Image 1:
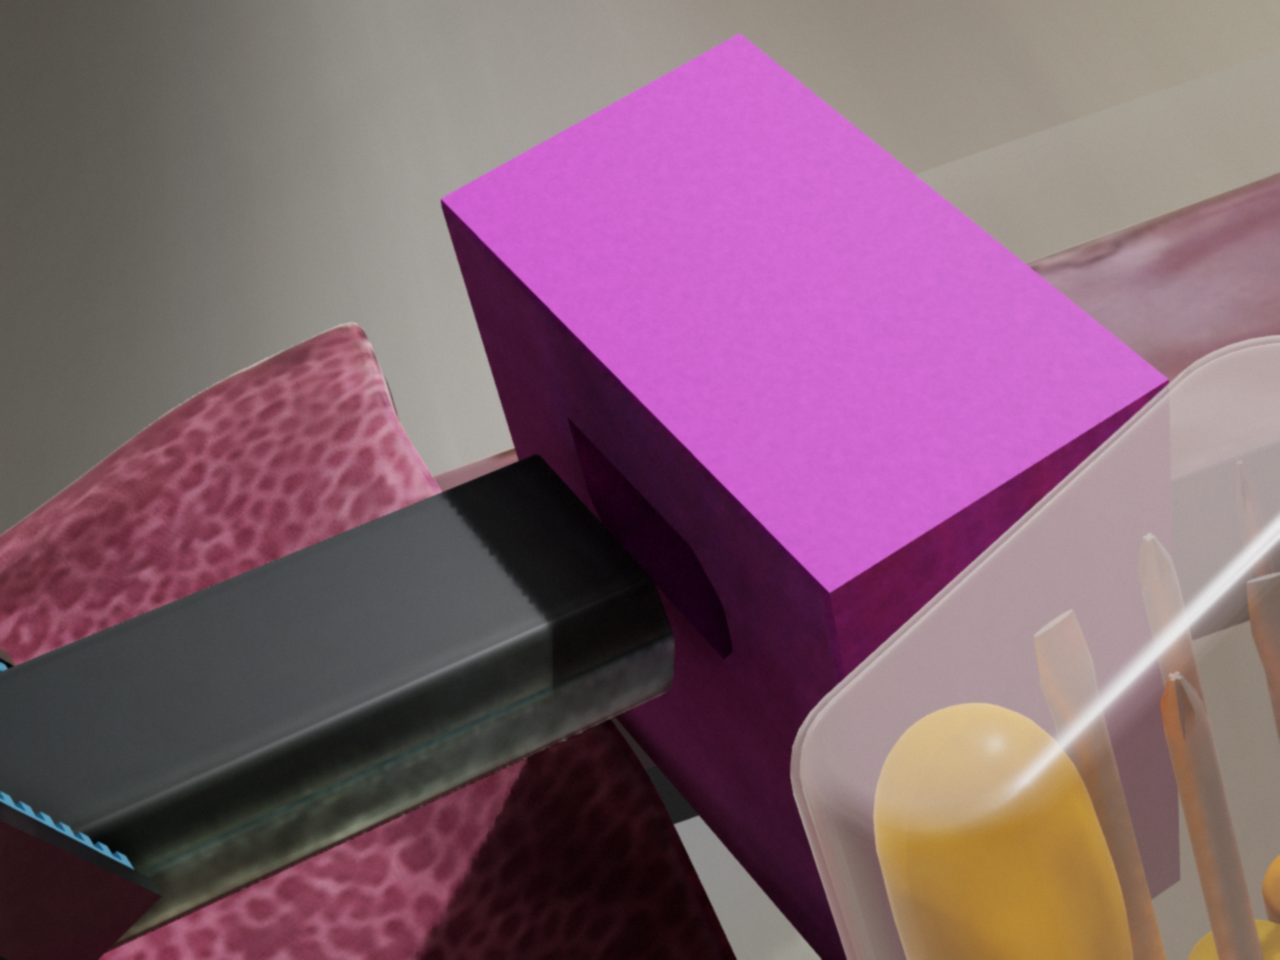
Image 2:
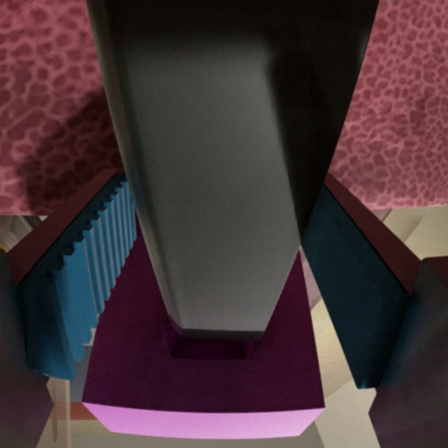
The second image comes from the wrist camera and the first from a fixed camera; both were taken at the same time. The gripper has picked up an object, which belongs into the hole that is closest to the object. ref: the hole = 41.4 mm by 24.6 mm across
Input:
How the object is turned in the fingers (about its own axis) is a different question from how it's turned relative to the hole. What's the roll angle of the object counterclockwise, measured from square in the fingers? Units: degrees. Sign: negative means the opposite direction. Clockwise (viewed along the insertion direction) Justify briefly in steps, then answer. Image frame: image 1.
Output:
Across its leading end, its midline runs from [538, 505] to [675, 660]
Square in the fingers, that would run from [538, 506] to [675, 660]
So it's rolled about 0°
Answer: 0

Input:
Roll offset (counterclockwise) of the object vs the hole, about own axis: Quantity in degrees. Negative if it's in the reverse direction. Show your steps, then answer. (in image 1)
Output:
Across its leading end, its midline runs from [538, 505] to [675, 660]
Matched to the hole, that would run from [538, 507] to [675, 659]
So it's rolled about 1° clockwise
Answer: -1

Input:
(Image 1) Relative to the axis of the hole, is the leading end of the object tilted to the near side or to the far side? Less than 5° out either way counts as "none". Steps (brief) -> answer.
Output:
If it were straight, the object would be seen about 77° from end-on
It's seen about 68° from end-on
Its back end leans 77 - 68 = 9° to the near side, so its leading end points to the far side
Answer: far side

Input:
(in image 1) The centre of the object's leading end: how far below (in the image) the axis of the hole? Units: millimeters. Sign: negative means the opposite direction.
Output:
+0.9

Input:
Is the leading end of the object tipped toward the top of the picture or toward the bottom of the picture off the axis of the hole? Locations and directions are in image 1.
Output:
down

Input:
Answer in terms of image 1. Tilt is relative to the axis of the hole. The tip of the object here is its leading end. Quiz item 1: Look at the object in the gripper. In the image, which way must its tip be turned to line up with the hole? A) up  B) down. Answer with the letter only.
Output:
A

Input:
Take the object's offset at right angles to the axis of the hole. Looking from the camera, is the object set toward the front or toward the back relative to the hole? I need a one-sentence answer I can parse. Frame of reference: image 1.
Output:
It is set toward the back.

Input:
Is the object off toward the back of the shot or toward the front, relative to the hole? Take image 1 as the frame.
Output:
Toward the back
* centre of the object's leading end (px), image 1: [605, 580]
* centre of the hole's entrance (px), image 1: [652, 544]
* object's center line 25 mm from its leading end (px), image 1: [464, 642]
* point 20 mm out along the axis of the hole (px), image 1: [542, 611]
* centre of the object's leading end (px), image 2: [215, 316]
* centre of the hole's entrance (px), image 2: [207, 335]
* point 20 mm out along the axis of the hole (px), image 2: [207, 313]
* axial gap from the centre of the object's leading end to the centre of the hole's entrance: 7.7 mm
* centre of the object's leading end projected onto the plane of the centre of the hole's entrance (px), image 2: [215, 324]
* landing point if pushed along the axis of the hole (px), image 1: [646, 555]

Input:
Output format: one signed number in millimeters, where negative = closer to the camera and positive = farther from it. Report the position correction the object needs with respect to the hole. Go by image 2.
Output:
-5.8

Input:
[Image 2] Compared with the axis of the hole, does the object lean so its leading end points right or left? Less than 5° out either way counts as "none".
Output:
none
